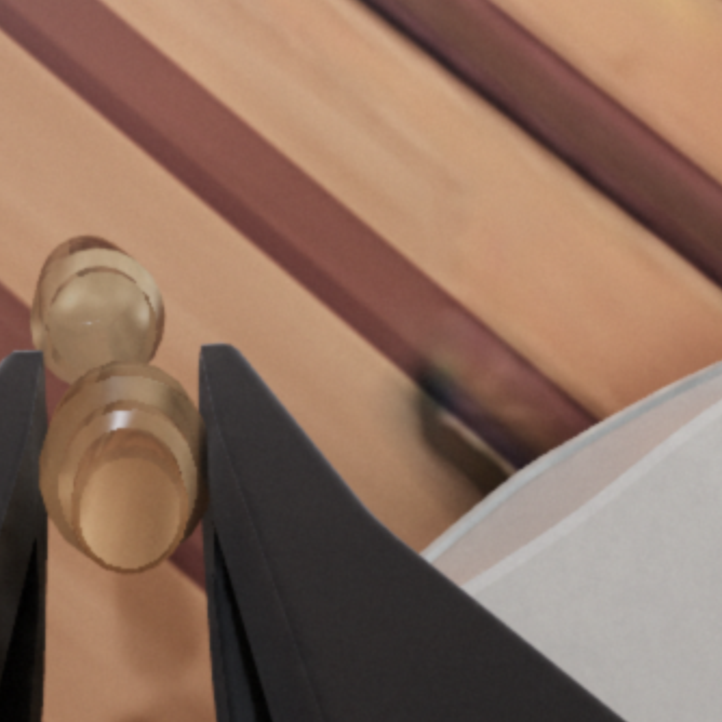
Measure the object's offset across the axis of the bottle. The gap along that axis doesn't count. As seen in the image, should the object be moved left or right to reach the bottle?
Left

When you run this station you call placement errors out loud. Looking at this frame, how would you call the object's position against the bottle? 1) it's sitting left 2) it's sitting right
2

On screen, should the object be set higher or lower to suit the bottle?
higher

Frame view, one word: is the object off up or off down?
down

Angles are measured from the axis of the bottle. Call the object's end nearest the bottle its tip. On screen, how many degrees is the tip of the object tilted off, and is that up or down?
1.6°, down

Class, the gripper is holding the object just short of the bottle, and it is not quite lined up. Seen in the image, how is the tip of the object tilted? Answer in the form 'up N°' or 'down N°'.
down 1.6°

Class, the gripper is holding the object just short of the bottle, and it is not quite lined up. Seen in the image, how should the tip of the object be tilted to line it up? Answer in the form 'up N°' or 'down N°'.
up 1.6°

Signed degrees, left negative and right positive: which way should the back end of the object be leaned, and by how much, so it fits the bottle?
+2.2°

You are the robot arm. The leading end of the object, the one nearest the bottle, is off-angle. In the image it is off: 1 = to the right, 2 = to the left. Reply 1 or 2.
1

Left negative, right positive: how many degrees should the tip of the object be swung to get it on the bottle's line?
-2.2°
